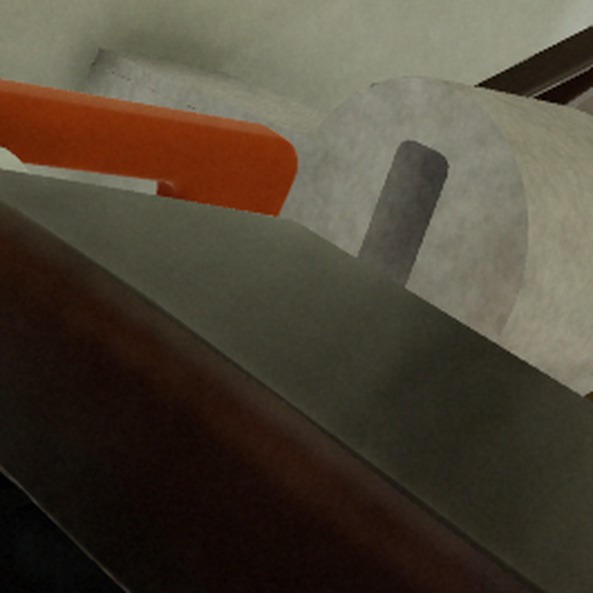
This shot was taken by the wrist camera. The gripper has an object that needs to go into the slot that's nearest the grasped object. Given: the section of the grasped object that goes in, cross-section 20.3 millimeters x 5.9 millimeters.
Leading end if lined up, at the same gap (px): (260, 223)
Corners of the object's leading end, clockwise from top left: (275, 130), (312, 155), (243, 309), (209, 282)

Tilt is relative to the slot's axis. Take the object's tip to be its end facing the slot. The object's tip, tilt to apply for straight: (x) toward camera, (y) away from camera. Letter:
x
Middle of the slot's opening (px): (392, 239)
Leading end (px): (259, 220)
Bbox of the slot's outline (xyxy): [335, 134, 453, 344]
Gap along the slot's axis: 21.1 mm
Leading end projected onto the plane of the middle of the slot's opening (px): (392, 237)
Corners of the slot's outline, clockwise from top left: (402, 134), (453, 159), (383, 344), (335, 315)

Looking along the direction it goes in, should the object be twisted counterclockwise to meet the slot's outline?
Yes.

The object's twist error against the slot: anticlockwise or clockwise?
The twist error is clockwise.
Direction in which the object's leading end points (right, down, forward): [0.75, 0.07, 0.65]
